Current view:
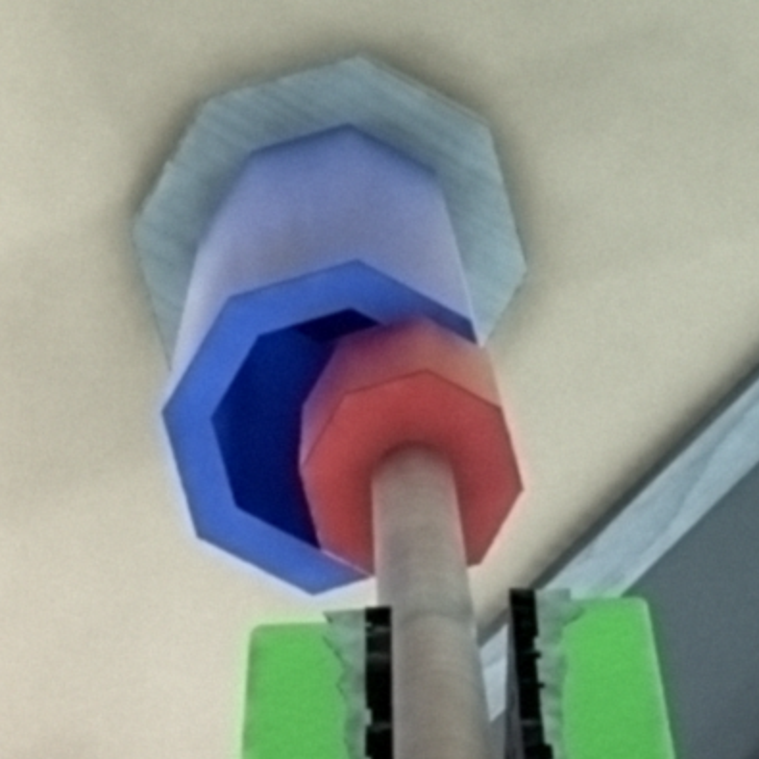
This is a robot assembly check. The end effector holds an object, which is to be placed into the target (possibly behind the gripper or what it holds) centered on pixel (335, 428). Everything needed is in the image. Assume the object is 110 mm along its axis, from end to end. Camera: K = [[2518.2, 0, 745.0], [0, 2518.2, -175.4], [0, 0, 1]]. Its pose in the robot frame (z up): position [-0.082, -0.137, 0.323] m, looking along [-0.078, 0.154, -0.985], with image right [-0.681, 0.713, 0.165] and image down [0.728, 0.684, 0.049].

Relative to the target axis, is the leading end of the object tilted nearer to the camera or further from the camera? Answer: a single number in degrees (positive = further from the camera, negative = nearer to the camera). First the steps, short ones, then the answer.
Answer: If it were straight, the object would be seen about 16° from end-on
It's seen about 15° from end-on
Its rear end leans 16 - 15 = 1° nearer to the camera, so its leading end points further from the camera
Answer: 1
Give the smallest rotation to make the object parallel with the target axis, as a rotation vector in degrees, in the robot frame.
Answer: [-1, 0, 0]
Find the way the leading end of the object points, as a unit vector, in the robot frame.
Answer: [0.01, 0.01, -1.00]
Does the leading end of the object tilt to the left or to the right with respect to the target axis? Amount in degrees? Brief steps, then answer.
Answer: Leading end at [406, 415]
50 mm back along its center line: [423, 592]
If it were straight, that would be at [428, 601]
The difference has a component of 4.1 px to the left
At about 13.43 px/mm, that's 4.1 / 13.43 = 0.3 mm
Its rear end leans asin(0.3 / 50) = 0° that way
Answer: 0°
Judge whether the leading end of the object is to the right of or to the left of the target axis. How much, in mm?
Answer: right, 6.7 mm
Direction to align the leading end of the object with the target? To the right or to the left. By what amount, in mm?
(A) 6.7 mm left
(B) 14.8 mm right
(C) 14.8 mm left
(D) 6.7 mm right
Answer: A
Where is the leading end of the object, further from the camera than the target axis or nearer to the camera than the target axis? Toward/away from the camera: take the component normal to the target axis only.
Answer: nearer
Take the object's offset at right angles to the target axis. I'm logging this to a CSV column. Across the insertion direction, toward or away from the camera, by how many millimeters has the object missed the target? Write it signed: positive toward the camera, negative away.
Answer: 0.7
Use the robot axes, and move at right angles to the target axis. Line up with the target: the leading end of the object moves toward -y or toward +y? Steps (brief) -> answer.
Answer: Move to the right ≈ -6.7 mm, along [-0.73, 0.68, 0.00]
Move further from the camera ≈ 0.7 mm, along [0.68, 0.73, 0.00]
y: -6.7 × 0.68 + 0.7 × 0.73 = -4.0 mm
Answer: -y
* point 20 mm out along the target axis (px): [336, 494]
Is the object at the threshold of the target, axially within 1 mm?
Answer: yes
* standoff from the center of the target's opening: 0.3 mm
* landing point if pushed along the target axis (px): [406, 414]
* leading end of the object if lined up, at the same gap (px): [335, 429]
